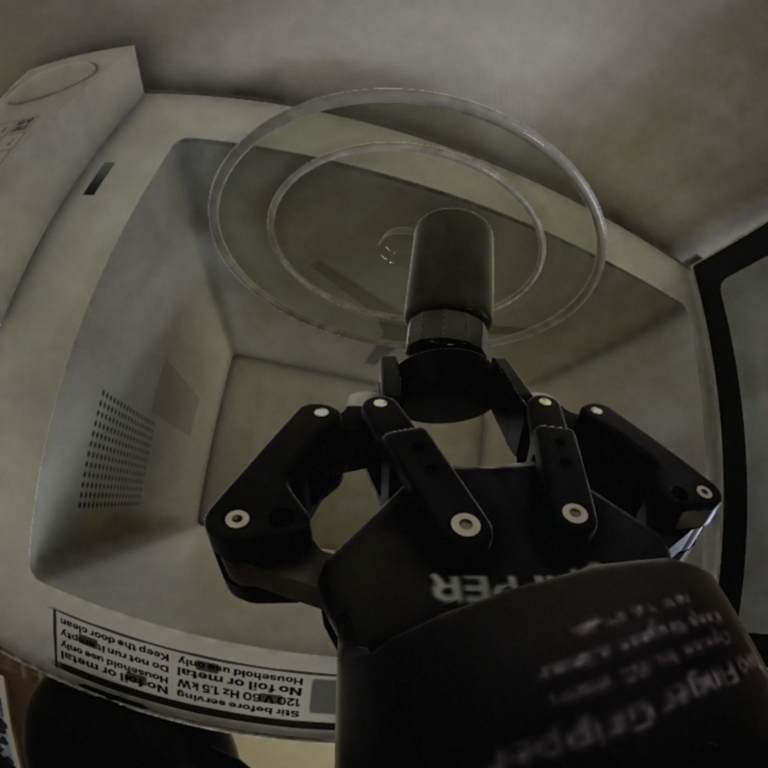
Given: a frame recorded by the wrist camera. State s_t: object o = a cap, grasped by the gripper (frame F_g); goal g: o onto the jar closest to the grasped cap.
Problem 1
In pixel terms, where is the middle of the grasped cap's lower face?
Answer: (443, 371)
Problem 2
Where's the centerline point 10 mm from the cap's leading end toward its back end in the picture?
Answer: (444, 392)
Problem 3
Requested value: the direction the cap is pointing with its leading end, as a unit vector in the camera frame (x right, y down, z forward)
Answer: [0.00, -0.90, 0.43]
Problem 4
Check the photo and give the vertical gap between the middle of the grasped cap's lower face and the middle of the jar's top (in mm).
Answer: 9
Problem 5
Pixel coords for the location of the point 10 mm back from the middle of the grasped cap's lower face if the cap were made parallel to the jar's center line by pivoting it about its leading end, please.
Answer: (441, 393)
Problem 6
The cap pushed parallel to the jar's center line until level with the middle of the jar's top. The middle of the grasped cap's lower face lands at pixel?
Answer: (444, 351)
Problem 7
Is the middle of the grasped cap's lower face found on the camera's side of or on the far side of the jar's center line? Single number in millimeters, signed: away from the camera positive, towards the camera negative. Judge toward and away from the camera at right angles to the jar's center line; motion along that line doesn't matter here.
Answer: -4
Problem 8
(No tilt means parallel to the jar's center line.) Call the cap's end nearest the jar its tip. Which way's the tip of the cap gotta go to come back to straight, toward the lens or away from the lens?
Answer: Toward
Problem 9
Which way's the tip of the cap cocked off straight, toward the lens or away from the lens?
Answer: Away
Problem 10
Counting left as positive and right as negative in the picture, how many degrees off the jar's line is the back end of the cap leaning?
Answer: -9°
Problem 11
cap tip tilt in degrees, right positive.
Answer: -9
